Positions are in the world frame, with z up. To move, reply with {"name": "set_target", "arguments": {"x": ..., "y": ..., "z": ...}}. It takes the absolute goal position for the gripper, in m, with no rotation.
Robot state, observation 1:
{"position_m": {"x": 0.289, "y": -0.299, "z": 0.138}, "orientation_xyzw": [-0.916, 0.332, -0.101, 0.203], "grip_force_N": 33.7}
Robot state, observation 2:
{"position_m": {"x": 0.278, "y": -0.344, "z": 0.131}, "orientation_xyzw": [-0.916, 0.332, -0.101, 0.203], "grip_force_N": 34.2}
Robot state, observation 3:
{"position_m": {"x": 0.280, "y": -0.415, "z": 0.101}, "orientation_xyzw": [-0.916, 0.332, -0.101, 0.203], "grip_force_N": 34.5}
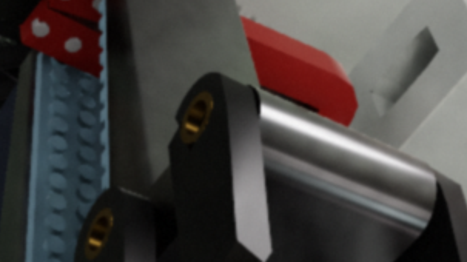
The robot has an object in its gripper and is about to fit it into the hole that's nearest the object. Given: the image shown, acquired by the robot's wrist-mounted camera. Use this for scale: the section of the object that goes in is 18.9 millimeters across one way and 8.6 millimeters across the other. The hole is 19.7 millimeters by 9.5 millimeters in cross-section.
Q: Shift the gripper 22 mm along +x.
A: {"name": "set_target", "arguments": {"x": 0.302, "y": -0.415, "z": 0.101}}
